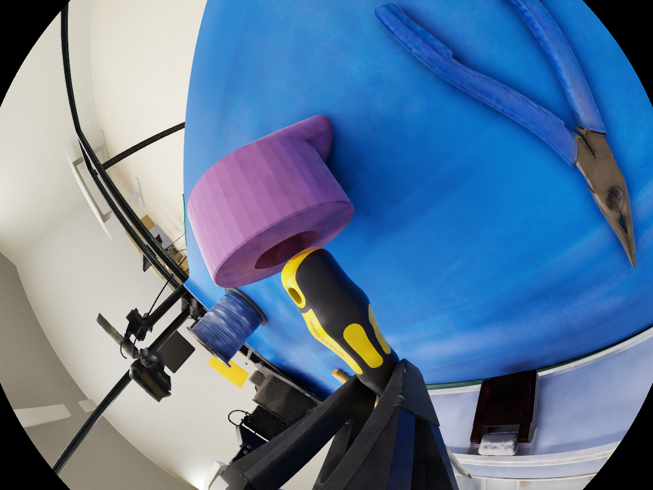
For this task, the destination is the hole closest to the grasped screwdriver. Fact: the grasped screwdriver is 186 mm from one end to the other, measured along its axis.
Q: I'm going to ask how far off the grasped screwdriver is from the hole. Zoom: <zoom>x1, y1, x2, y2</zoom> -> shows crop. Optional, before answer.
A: <zoom>190, 160, 490, 460</zoom>
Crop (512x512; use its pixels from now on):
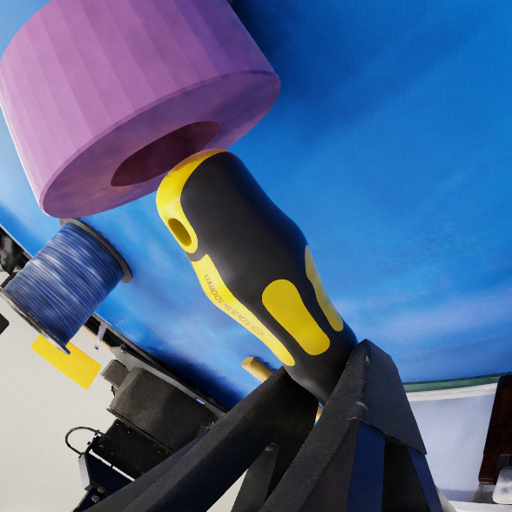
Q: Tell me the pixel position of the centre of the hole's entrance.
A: [166, 155]
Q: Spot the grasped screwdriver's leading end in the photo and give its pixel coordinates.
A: [182, 161]
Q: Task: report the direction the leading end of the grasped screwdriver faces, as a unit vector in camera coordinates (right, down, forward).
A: [-0.57, -0.82, 0.07]
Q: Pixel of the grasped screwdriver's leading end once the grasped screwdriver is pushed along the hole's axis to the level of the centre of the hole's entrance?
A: [177, 152]
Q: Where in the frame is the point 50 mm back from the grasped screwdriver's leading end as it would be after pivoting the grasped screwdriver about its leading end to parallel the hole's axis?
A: [284, 335]
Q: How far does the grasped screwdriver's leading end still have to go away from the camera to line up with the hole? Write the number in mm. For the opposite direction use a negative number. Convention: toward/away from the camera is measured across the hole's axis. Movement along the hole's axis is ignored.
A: -3
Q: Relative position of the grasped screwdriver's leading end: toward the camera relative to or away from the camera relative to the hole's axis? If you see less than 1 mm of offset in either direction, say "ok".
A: Away
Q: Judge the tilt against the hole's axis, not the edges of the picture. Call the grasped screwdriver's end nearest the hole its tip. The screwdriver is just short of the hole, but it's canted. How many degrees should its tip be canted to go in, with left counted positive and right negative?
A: -5°
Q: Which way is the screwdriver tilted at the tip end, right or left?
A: Left
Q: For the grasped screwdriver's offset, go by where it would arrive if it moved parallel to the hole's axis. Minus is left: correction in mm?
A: -3 mm
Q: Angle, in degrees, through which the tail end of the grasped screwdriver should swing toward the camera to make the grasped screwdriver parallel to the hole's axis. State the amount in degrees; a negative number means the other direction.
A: 7
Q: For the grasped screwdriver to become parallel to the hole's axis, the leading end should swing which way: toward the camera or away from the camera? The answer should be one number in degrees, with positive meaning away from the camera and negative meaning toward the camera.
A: 7
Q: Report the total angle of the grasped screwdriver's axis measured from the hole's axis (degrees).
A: 9°
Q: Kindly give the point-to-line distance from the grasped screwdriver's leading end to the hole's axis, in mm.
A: 4 mm
